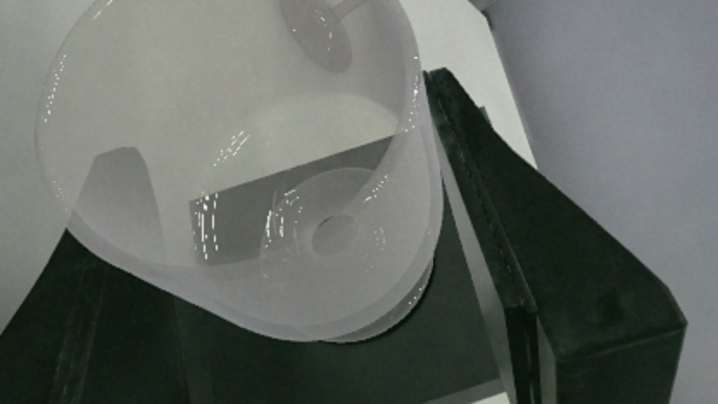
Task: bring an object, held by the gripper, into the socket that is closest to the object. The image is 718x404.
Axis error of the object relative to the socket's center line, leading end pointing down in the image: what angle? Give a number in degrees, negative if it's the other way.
-3
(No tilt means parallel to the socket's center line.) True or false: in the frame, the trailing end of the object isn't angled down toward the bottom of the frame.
False
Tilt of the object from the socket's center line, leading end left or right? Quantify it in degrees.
2 degrees left
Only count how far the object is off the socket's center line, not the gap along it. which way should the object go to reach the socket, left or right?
left
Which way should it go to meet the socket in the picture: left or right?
Left
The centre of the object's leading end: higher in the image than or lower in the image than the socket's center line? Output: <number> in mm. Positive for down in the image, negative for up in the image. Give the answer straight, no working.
3
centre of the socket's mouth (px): (352, 259)
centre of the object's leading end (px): (347, 252)
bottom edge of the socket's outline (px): (349, 345)
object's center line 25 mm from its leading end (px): (330, 230)
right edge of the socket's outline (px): (435, 255)
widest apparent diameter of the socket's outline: 170 px
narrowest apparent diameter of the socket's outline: 156 px
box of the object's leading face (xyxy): [263, 171, 433, 342]
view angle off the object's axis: 18 degrees
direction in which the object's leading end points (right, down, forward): [0.11, 0.43, 0.90]
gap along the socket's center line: 17 mm
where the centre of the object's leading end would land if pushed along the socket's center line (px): (357, 267)
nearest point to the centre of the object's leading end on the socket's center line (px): (341, 243)
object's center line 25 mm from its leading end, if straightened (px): (328, 225)
